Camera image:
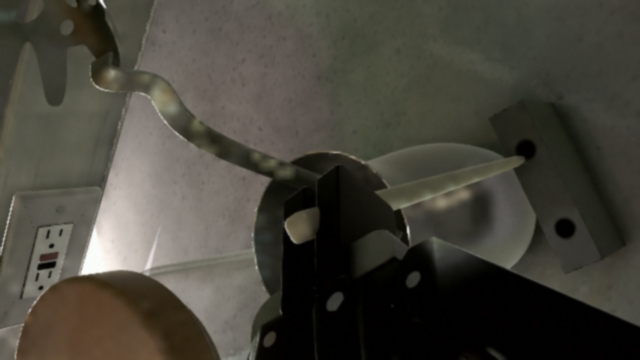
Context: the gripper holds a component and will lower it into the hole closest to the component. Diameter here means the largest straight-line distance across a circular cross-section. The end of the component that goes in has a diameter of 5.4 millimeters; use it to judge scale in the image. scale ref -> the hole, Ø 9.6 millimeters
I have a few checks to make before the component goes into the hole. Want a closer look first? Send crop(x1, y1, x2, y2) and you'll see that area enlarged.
crop(470, 100, 570, 200)
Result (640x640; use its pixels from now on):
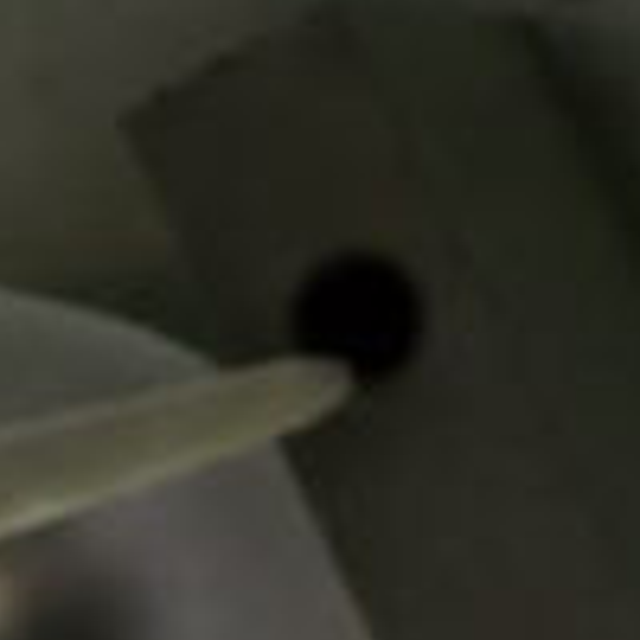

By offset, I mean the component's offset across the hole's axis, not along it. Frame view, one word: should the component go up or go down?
up

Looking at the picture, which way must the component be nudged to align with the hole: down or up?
Up

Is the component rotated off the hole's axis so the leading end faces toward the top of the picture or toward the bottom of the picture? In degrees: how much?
3° up

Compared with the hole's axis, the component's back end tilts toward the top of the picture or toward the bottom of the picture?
down

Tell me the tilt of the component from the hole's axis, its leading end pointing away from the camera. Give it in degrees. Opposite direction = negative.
7

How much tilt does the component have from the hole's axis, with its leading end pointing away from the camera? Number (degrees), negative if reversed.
7

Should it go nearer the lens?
Yes

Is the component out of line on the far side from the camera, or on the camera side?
On the far side from the camera, 1.0 mm.
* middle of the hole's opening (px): [357, 318]
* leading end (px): [338, 379]
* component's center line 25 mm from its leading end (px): [266, 401]
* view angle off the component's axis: 12°
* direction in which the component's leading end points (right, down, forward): [0.47, -0.09, 0.88]
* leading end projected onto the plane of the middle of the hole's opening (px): [348, 378]
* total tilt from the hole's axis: 7°
